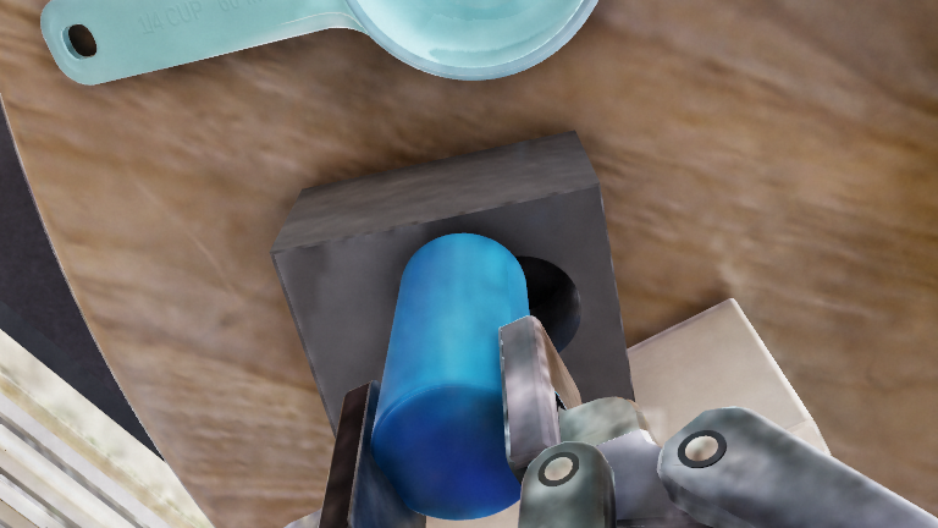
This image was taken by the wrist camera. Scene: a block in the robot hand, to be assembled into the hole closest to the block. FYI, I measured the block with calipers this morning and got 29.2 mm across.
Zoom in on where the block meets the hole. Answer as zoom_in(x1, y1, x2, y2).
zoom_in(240, 108, 660, 528)
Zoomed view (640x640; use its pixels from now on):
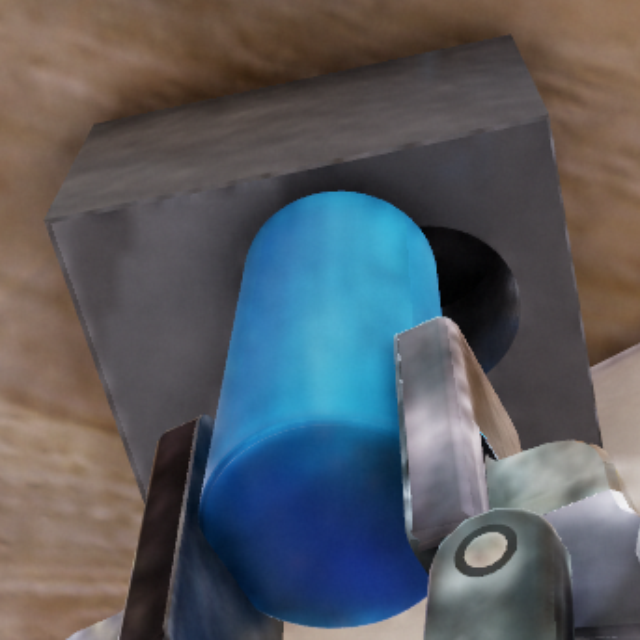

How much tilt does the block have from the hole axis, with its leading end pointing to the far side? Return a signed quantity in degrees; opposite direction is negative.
-1

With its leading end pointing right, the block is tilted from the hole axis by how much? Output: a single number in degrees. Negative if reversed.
1

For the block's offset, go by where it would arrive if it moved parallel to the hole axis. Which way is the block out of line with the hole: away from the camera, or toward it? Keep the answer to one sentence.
It is out of line toward the camera.

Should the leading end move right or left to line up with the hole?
Right

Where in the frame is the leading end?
[340, 277]

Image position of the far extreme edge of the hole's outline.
[430, 394]

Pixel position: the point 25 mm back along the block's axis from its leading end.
[337, 363]

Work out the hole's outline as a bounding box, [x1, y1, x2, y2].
[329, 226, 520, 394]

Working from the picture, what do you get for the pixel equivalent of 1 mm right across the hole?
6.4

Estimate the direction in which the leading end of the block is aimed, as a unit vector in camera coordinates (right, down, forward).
[0.01, -0.44, 0.90]

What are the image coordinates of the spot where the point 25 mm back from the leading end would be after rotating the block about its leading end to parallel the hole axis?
[341, 360]

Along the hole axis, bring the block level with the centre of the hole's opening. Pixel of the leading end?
[340, 271]

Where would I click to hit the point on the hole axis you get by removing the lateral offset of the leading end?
[426, 319]
